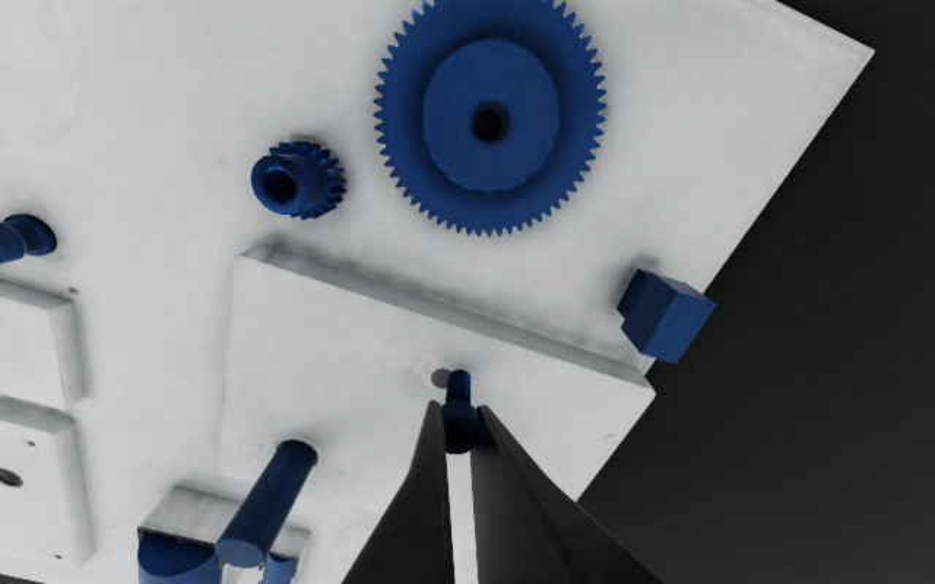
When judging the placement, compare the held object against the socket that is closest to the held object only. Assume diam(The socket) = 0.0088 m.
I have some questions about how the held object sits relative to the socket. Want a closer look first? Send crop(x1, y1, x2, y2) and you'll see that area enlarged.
crop(380, 320, 530, 470)
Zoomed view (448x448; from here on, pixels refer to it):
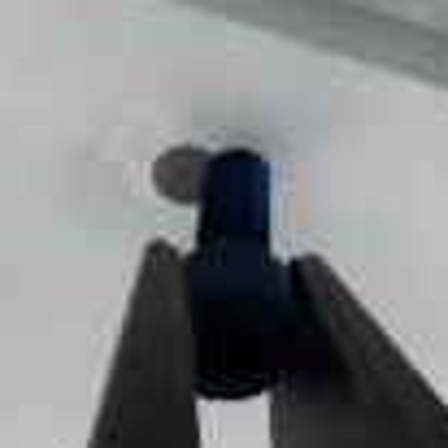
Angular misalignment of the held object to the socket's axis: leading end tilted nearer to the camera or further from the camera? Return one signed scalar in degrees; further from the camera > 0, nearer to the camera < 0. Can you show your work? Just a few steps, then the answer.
If it were straight, the held object would be seen about 38° from end-on
It's seen about 34° from end-on
Its tail end leans 38 - 34 = 4° nearer to the camera, so its leading end points further from the camera
Answer: 4
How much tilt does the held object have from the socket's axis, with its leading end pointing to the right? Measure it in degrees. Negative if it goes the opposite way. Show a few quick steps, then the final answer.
Leading end at (237, 174)
20 mm back along its center line: (230, 289)
If it were straight, that would be at (227, 302)
The difference has a component of 1.0 px to the right
At about 9.99 px/mm, that's 1.0 / 9.99 = 0.1 mm
Its tail end leans asin(0.1 / 20) = 0° that way
Answer: 0
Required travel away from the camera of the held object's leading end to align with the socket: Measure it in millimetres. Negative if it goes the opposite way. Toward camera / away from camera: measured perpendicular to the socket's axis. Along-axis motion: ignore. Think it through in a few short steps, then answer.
Leading end at (237, 174), socket at (188, 176)
Gap along the axis ≈ 1.7 mm
Pushed straight in, it lands at (237, 166)
Its miss has a component of 15.5 px nearer to the camera
Scale that way ≈ 6.73 px/mm
Offset = 15.5 / 6.73 = 2.3 mm
Answer: 2.3
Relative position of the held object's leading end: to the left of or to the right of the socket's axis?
Right
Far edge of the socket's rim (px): (185, 205)
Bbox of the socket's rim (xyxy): [151, 146, 225, 205]
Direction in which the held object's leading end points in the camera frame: [0.01, -0.33, 0.94]
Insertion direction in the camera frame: [0.03, -0.40, 0.91]
